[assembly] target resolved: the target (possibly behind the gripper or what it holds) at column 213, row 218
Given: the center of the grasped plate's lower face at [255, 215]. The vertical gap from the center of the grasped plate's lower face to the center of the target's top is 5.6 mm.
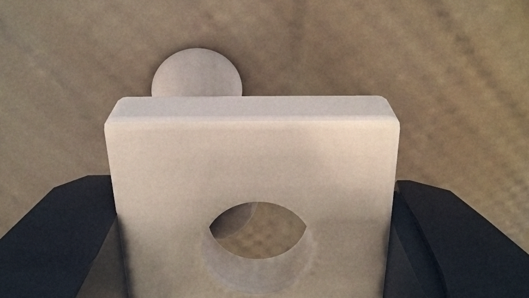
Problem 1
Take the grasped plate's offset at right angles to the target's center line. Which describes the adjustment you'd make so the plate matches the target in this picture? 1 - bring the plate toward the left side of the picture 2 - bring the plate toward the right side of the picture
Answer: 1

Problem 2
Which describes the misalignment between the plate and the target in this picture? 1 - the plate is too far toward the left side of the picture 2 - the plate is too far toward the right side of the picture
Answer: 2

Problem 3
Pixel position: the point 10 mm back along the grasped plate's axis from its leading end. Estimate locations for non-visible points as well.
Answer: [255, 249]

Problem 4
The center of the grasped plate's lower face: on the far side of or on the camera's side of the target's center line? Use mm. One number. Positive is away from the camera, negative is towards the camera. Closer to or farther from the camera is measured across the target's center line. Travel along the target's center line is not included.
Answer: -3.1

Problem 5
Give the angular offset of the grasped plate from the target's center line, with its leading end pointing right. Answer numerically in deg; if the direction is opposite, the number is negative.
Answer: 7

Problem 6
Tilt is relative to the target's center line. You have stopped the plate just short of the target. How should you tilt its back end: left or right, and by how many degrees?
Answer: Right, 7°

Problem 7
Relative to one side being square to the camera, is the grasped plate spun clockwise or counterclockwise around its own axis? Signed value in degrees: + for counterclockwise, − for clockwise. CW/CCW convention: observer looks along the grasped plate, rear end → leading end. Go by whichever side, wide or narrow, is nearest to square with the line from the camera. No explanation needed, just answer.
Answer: 1

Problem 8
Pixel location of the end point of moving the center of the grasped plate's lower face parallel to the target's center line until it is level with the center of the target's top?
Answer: [251, 197]

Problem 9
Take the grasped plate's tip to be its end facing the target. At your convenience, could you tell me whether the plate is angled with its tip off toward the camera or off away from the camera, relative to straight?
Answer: Away

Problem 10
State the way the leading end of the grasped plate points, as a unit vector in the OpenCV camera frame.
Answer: [-0.01, -0.44, 0.90]

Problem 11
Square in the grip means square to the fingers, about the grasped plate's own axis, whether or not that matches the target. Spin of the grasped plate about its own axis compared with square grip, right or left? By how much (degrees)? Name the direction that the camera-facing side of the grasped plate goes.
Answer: Left, 1°

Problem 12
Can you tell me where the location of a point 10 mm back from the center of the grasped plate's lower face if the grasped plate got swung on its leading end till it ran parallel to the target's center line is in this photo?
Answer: [263, 251]
